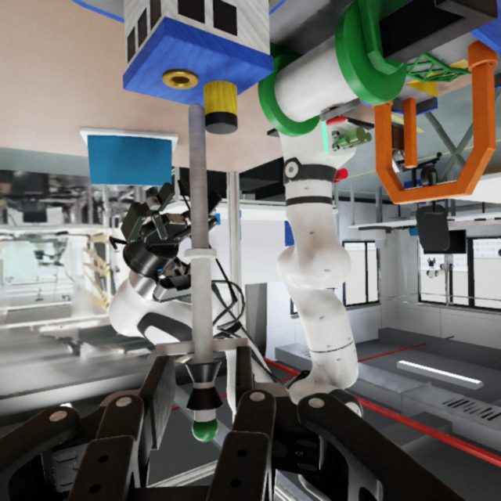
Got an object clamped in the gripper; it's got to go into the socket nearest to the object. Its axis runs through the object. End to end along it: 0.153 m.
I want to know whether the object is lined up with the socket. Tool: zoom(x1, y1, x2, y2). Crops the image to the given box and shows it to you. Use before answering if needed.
zoom(140, 50, 250, 160)
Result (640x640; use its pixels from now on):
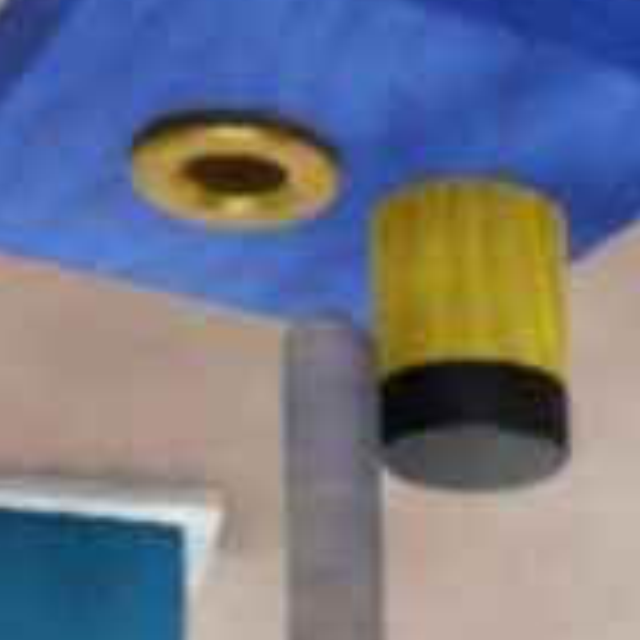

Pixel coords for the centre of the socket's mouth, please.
(236, 184)

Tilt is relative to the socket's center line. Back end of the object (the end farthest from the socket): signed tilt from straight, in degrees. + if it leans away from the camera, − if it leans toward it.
-10°

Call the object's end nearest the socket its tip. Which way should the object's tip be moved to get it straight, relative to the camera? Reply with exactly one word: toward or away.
toward

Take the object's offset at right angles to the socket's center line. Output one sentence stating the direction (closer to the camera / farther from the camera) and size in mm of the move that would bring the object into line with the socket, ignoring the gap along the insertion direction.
Move it 3.4 mm closer to the camera.

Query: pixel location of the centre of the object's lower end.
(328, 323)

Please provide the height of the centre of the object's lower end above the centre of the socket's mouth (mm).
9.8 mm

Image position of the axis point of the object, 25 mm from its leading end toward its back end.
(336, 604)

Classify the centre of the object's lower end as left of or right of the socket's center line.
Right

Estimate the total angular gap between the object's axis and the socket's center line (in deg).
10 degrees
